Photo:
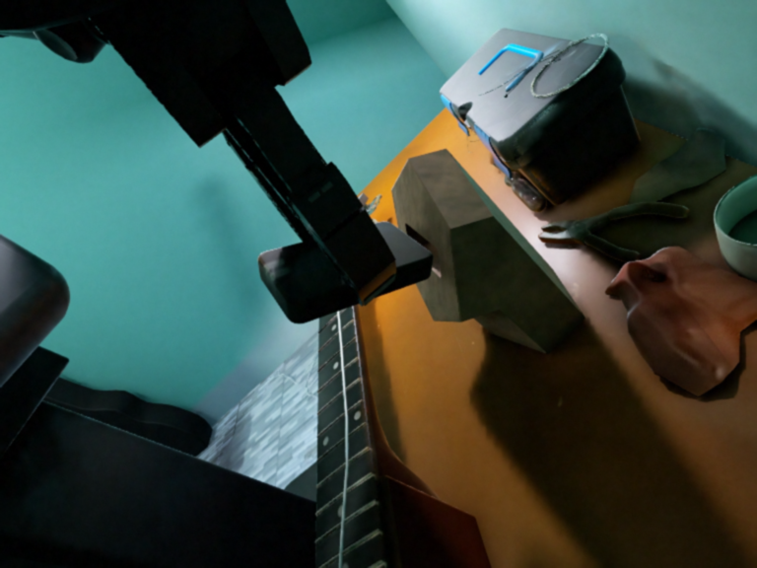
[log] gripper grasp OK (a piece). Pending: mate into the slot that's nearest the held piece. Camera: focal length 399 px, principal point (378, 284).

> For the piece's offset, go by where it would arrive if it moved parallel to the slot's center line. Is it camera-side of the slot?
Yes.
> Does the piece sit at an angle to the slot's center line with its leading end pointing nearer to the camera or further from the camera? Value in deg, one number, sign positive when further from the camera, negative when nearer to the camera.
+18
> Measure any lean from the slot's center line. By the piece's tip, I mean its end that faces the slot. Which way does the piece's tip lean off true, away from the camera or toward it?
Away
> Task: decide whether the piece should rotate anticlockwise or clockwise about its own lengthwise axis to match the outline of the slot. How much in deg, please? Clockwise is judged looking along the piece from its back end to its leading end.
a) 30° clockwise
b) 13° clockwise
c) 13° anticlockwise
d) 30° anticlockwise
c
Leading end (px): (410, 246)
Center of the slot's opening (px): (421, 248)
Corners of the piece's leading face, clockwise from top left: (390, 220), (435, 253), (432, 275), (388, 240)
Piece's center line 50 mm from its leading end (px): (350, 264)
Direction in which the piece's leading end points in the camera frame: [0.84, -0.29, 0.46]
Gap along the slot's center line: 1.05 cm
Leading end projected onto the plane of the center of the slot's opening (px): (423, 242)
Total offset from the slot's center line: 0.91 cm
